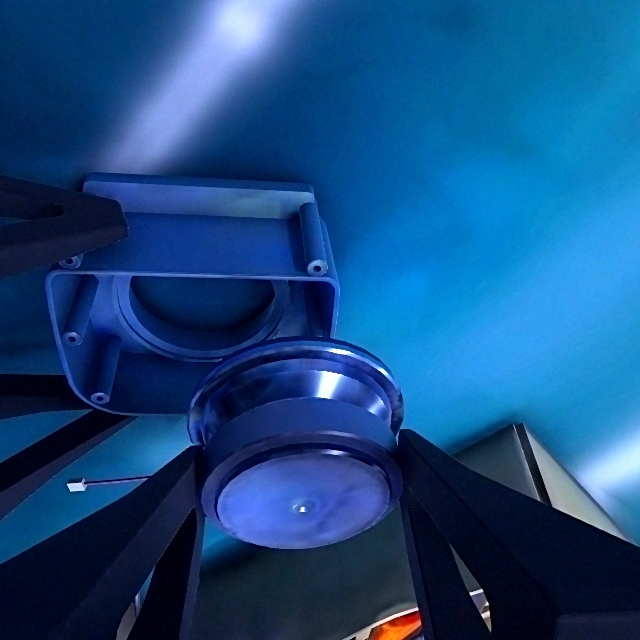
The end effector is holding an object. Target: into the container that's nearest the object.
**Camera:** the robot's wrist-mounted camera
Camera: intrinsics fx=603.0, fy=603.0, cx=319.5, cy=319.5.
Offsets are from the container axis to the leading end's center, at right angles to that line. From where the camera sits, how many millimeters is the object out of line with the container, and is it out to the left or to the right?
26.1 mm, to the right

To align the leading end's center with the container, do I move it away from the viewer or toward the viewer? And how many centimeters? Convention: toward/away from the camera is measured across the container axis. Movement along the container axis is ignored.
Away, 1.18 cm

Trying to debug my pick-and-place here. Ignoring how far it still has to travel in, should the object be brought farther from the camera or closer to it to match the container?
Farther

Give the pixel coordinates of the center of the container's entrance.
(199,352)

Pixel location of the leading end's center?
(296,412)

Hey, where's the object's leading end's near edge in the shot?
(303,335)

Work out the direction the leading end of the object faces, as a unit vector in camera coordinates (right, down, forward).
[-0.10, -0.66, 0.74]

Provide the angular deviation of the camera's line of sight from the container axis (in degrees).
45 degrees

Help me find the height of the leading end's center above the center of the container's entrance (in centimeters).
3.31 cm

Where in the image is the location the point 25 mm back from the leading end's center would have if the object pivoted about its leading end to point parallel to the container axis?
(303,501)

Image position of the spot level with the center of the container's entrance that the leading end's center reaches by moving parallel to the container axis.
(289,323)
